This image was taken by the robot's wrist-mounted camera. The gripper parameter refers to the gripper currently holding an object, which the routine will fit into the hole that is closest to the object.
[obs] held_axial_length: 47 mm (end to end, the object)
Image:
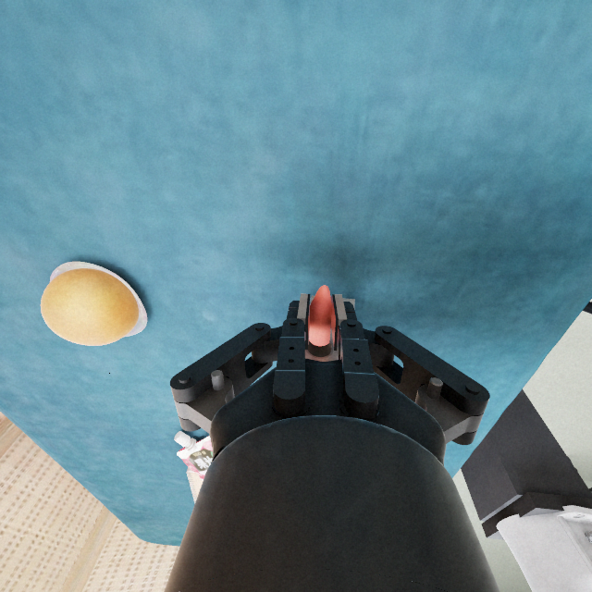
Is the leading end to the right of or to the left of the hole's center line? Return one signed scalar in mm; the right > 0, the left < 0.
0.0
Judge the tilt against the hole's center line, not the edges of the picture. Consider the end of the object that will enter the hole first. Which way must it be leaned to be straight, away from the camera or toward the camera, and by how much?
Away from the camera, 3°
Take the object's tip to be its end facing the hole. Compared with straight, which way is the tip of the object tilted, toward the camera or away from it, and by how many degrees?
Toward the camera, 3°
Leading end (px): (319, 338)
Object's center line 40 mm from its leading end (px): (322, 293)
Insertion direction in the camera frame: [0.03, 0.80, 0.60]
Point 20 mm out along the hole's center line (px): (320, 327)
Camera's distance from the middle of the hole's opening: 21.8 cm
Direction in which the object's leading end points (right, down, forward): [0.00, 0.83, 0.55]
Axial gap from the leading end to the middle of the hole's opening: 7.0 mm
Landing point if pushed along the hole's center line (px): (319, 345)
